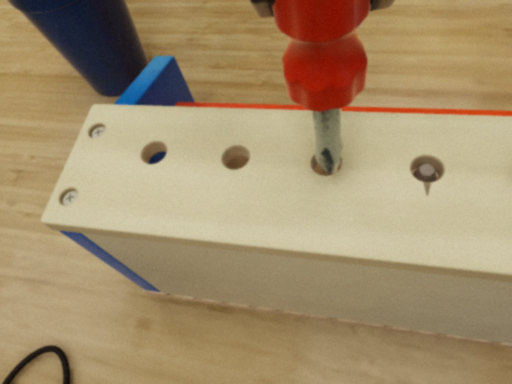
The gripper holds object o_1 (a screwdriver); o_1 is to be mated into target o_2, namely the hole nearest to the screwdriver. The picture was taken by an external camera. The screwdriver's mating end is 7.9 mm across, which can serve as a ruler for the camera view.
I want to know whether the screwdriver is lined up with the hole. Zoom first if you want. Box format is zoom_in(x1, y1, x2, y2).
zoom_in(280, 110, 380, 210)
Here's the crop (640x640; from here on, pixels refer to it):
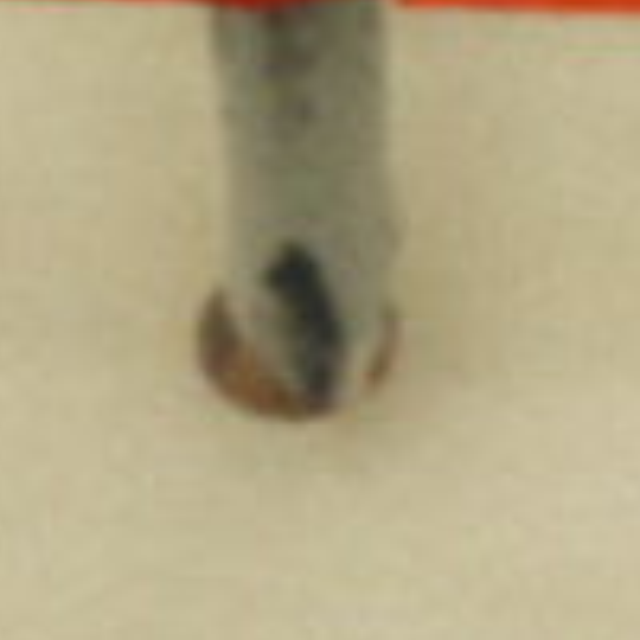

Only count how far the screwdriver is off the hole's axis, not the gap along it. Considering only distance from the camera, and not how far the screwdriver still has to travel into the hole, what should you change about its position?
Move it farther from the camera

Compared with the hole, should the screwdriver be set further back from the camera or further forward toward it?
Further back

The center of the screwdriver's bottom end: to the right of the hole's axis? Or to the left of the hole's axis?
right

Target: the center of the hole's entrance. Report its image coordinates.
[295, 336]

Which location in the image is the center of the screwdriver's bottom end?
[320, 384]

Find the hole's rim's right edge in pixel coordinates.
[389, 329]

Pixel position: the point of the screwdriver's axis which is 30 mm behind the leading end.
[303, 96]

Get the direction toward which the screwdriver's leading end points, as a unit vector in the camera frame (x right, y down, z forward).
[0.18, 0.49, 0.85]

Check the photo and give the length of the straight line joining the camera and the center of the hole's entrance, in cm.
18.2 cm

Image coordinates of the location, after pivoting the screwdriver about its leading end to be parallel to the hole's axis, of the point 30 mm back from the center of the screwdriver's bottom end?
[305, 102]

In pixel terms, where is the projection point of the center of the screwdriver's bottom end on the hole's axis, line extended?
[295, 327]

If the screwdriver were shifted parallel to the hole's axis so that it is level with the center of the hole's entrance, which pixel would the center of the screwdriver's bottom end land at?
[320, 392]
